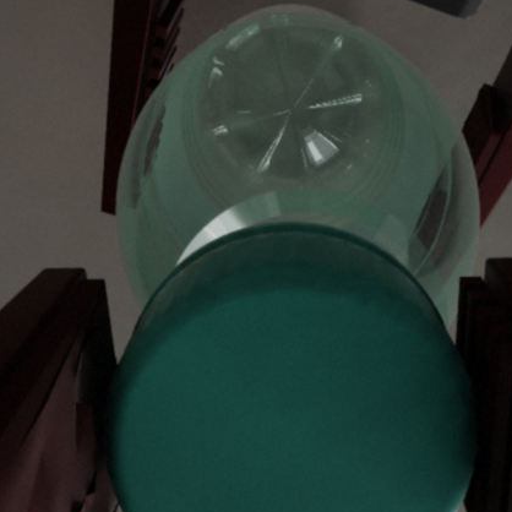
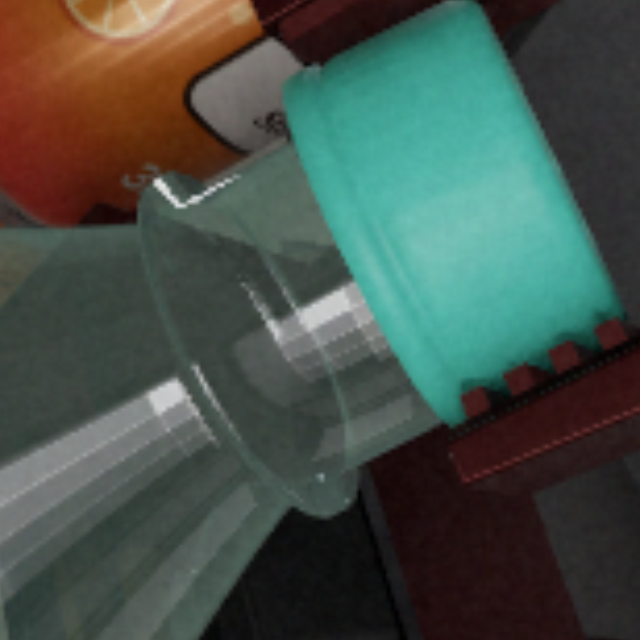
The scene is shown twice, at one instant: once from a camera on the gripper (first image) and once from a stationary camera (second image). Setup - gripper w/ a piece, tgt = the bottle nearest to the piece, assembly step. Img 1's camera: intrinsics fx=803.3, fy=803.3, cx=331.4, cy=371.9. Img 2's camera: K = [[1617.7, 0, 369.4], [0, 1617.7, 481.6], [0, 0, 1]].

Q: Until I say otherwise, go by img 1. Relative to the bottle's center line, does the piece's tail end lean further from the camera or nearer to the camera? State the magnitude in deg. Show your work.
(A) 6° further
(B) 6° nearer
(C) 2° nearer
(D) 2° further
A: Leading end at (291, 382)
10 mm back along its center line: (292, 420)
If it were straight, that would be at (292, 430)
The difference has a component of 9.0 px nearer to the camera
At about 9.47 px/mm, that's 9.0 / 9.47 = 1.0 mm
Its tail end leans asin(1.0 / 10) = 6° that way, so its leading end points further from the camera
Final answer: B
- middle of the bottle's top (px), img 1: (306, 332)
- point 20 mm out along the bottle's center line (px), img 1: (311, 414)
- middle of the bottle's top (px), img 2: (264, 339)
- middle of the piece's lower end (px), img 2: (375, 254)
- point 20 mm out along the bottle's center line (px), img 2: (460, 232)
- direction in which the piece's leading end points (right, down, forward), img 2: [-0.89, 0.42, 0.20]
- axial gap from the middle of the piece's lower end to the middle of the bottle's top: 12.4 mm
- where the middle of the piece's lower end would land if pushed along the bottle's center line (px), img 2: (255, 320)
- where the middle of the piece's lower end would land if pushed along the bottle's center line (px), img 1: (291, 335)
